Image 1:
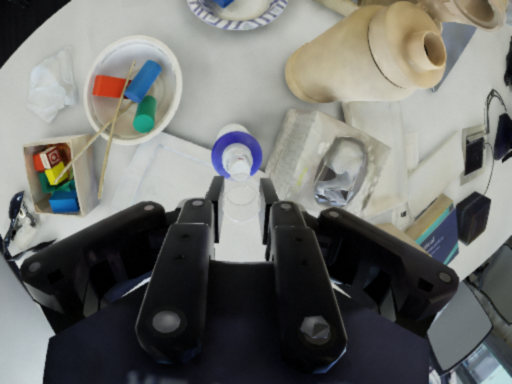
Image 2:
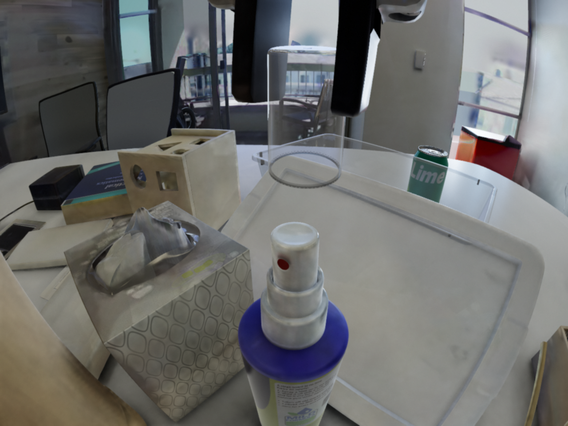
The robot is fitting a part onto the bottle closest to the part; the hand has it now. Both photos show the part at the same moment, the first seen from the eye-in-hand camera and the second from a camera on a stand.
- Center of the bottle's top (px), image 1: (239, 170)
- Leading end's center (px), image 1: (240, 189)
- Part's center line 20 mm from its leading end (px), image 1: (241, 196)
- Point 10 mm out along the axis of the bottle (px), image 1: (240, 174)
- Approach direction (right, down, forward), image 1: [-0.12, -0.34, 0.93]
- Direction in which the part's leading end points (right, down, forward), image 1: [-0.07, -0.22, 0.97]
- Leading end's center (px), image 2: (305, 168)
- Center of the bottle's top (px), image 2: (295, 233)
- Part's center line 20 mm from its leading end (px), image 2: (306, 107)
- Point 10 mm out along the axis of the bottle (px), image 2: (295, 206)
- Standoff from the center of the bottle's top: 20 mm
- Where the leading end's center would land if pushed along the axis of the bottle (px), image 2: (303, 221)
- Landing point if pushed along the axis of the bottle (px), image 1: (239, 180)
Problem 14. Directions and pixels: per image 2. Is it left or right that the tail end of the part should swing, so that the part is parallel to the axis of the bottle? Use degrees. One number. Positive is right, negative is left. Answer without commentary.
-0.3
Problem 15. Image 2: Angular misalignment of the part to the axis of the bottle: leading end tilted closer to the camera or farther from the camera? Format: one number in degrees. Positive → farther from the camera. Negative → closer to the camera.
8.0
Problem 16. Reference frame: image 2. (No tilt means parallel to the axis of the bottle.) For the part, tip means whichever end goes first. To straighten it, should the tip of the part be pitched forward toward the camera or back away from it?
The tip should be pitched forward toward the camera.
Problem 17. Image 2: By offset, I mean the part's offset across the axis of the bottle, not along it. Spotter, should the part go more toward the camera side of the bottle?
Yes
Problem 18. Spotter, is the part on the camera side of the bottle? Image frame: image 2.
No
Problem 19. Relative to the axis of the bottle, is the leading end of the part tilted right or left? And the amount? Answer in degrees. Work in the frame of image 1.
1.5 deg right
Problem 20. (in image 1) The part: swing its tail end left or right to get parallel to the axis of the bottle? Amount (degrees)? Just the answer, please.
1.5 deg right
